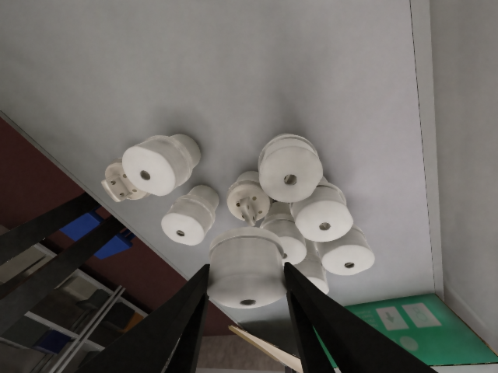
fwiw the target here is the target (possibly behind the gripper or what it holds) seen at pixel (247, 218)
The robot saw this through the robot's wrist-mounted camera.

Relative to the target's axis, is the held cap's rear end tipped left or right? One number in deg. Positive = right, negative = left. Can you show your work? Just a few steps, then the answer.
Leading end at (246, 249)
30 mm back along its center line: (248, 300)
If it were straight, that would be at (238, 296)
The difference has a component of 10.9 px right
At about 1.85 px/mm, that's 10.9 / 1.85 = 5.9 mm
Its rear end leans asin(5.9 / 30) = 11° that way, so its leading end points left
=> 11

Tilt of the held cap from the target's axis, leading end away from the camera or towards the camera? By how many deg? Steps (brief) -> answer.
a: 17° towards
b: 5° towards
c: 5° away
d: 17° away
Leading end at (246, 249)
30 mm back along its center line: (248, 300)
If it were straight, that would be at (238, 296)
The difference has a component of 2.6 px away from the camera
At about 0.92 px/mm, that's 2.6 / 0.92 = 2.8 mm
Its rear end leans asin(2.8 / 30) = 5° that way, so its leading end points towards the camera
=> b
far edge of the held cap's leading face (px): (241, 267)
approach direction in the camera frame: [0.13, -0.49, 0.86]
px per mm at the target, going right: 1.1
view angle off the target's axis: 42°
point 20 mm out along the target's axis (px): (243, 235)
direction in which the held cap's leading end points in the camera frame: [-0.05, -0.60, 0.80]
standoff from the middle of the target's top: 33.0 mm
